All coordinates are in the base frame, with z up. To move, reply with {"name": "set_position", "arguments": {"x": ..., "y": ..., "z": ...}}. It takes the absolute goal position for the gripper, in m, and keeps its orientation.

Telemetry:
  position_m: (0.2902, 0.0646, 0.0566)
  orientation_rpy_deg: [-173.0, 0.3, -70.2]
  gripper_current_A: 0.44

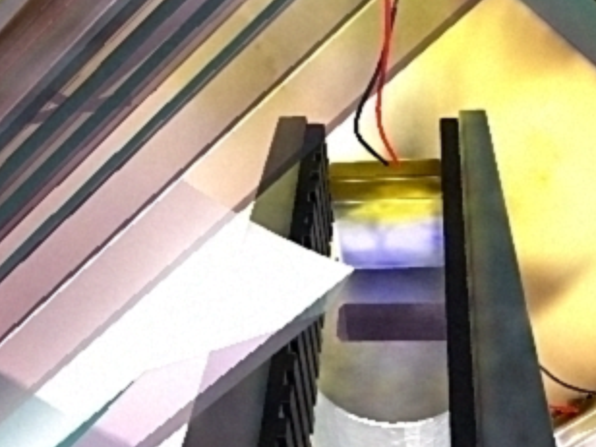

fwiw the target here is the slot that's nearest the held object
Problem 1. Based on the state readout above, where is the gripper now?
(0.2902, 0.0646, 0.0566)

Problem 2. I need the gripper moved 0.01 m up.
{"name": "set_position", "arguments": {"x": 0.2902, "y": 0.0646, "z": 0.0666}}
